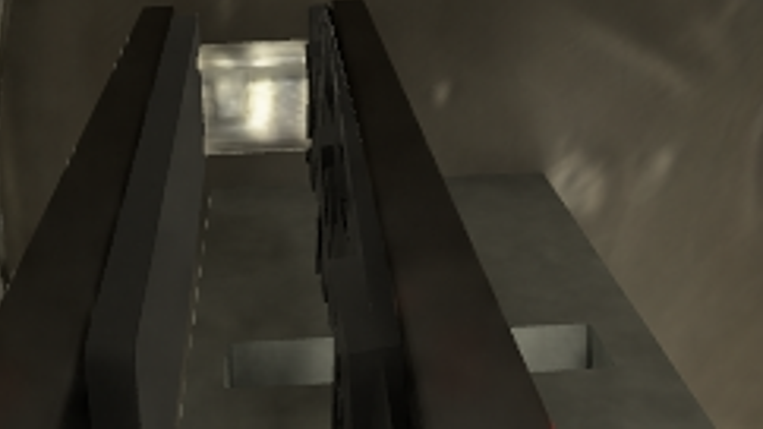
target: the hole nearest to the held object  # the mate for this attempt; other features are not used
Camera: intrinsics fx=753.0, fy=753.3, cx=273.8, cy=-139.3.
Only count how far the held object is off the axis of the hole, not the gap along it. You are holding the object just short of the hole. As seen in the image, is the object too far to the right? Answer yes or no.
No

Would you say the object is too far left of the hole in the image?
Yes

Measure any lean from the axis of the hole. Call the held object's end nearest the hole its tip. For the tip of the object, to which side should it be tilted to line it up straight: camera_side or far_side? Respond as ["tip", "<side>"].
["tip", "camera_side"]

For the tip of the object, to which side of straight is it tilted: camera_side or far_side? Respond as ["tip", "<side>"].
["tip", "far_side"]

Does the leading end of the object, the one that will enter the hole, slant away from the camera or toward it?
away
